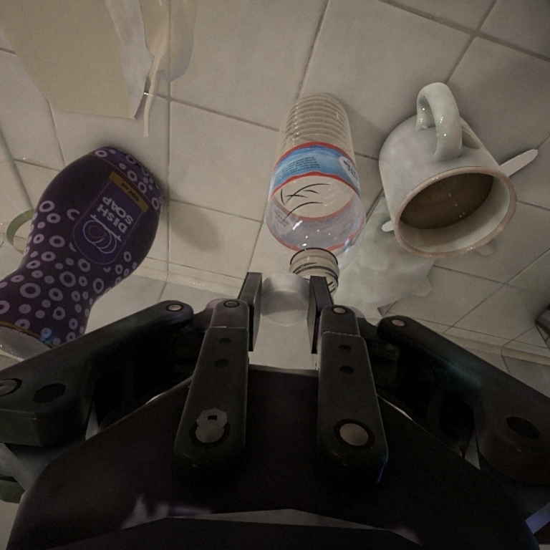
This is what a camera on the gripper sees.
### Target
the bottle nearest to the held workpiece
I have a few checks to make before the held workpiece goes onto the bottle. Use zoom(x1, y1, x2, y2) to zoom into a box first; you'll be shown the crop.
zoom(200, 220, 350, 370)
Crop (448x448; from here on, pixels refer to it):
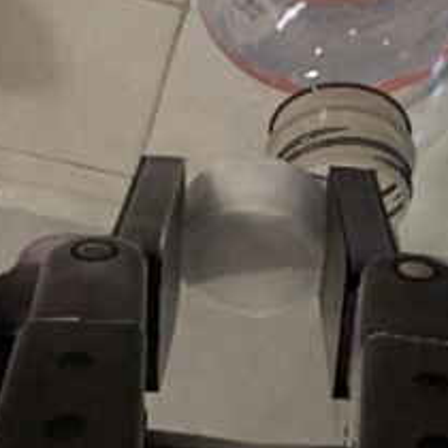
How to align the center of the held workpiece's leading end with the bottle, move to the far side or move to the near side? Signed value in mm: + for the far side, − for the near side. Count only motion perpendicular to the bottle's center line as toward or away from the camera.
3
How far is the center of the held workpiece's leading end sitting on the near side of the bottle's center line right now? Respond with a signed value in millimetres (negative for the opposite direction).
3
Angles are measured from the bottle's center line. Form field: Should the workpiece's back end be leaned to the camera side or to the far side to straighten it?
The back end should be leaned 8° to the far side.
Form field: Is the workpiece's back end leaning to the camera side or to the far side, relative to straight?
The back end leans 8° to the camera side.
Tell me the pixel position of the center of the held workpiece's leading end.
[257, 213]
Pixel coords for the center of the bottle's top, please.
[339, 205]
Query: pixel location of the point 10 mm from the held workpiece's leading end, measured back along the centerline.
[254, 255]
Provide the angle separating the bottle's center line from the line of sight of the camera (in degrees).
50°
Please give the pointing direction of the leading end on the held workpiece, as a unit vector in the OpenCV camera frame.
[0.08, -0.65, 0.76]
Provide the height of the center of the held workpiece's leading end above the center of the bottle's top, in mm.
5 mm
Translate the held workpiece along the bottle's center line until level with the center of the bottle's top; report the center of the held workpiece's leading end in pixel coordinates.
[258, 191]
